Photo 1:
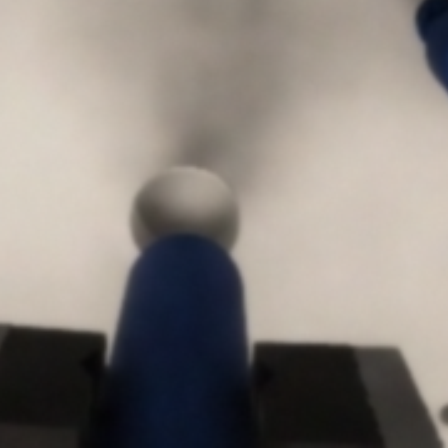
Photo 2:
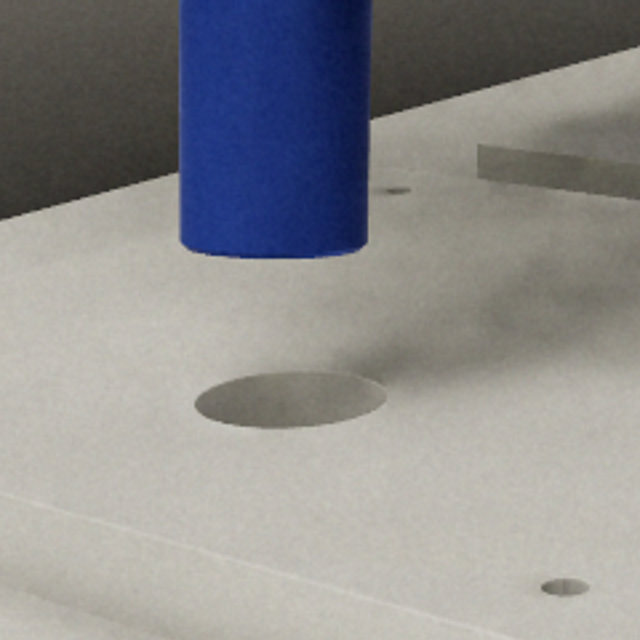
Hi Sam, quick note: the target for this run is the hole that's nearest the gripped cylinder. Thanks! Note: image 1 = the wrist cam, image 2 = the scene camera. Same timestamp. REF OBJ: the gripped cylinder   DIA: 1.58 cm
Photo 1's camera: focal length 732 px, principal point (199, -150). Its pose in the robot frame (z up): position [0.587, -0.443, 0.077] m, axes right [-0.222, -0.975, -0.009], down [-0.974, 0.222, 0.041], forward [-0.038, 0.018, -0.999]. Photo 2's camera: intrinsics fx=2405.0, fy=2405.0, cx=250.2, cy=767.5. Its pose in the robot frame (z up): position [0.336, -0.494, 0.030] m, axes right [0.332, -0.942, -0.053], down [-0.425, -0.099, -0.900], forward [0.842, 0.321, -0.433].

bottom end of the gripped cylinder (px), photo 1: (184, 293)
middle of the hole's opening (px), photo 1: (185, 221)
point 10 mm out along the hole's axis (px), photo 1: (183, 260)
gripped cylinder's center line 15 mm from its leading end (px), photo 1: (180, 362)
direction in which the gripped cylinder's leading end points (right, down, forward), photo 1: [0.02, 0.08, 1.00]
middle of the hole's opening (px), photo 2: (290, 397)
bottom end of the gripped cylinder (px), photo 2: (273, 247)
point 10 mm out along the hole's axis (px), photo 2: (285, 284)
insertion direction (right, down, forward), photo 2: [0.05, 0.90, 0.43]
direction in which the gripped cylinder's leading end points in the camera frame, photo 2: [-0.01, 0.94, 0.34]
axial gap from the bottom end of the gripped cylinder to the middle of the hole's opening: 13.8 mm
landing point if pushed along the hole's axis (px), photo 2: (281, 405)
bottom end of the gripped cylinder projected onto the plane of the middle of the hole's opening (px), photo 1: (187, 235)

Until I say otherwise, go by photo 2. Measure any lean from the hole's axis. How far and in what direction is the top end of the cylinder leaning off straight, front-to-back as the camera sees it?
6° away from the camera

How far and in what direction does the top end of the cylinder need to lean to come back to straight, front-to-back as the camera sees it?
6° toward the camera

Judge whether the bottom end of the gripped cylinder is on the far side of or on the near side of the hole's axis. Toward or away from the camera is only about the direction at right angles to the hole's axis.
near side

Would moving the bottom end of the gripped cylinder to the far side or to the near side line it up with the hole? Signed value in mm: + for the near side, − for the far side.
-2.0

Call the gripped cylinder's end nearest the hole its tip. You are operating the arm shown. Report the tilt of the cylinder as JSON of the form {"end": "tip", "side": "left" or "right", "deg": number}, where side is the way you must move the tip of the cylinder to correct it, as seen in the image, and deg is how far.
{"end": "tip", "side": "right", "deg": 3}

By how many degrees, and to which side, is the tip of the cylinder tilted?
3° to the left

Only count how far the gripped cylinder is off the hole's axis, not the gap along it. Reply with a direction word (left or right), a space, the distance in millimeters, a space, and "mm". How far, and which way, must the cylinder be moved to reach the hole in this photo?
right 0.8 mm

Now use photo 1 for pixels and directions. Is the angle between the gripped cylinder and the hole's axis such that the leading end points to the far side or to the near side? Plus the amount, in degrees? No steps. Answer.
7° to the far side

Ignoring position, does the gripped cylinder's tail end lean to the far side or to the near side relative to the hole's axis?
near side
